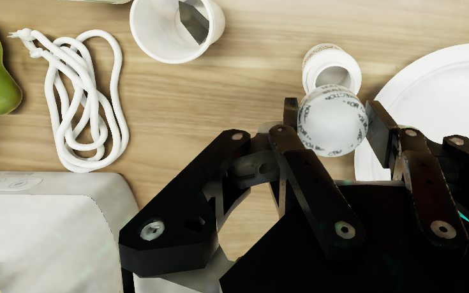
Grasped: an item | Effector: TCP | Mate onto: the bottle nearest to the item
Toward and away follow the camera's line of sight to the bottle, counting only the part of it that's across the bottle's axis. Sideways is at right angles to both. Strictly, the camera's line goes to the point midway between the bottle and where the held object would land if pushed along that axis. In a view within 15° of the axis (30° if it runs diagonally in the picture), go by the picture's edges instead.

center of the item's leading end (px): (329, 113)
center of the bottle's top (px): (335, 85)
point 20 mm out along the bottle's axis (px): (338, 92)
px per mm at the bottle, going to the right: 1.4
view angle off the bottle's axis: 15°
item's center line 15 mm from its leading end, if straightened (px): (331, 122)
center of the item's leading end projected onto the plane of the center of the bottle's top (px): (325, 99)

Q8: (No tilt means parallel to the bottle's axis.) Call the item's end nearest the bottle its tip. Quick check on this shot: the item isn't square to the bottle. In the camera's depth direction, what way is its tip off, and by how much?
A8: Toward the camera, 8°

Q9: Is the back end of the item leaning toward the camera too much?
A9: No

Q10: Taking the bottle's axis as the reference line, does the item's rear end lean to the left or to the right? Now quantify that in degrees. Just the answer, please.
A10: right, 1°

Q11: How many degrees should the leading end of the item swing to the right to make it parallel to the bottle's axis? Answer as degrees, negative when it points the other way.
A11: 1

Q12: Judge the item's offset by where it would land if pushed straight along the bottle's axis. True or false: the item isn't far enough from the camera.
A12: False

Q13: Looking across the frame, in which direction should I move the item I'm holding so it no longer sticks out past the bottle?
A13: To the right.
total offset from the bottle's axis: 12.1 mm
